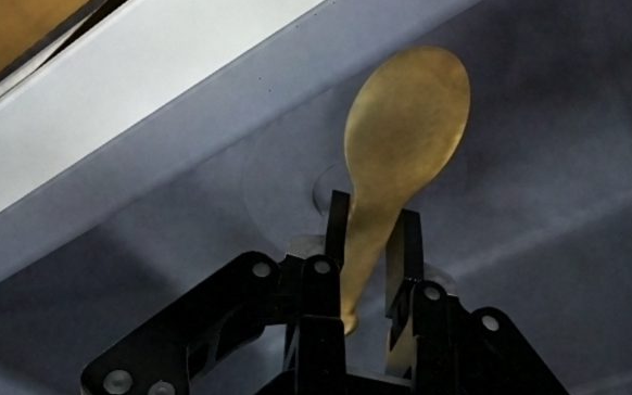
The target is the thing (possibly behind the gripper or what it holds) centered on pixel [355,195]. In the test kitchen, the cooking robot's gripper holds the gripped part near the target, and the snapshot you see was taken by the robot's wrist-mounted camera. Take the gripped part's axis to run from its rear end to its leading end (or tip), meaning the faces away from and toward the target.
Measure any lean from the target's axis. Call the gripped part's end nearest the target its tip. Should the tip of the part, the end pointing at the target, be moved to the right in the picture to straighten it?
Yes

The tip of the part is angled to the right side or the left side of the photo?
It is angled to the left side.

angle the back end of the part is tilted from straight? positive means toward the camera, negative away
-7.3°

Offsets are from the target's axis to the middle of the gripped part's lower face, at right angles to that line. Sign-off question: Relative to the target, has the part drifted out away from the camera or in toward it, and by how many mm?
Out away from the camera, 4.5 mm

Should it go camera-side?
Yes.

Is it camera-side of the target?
No.
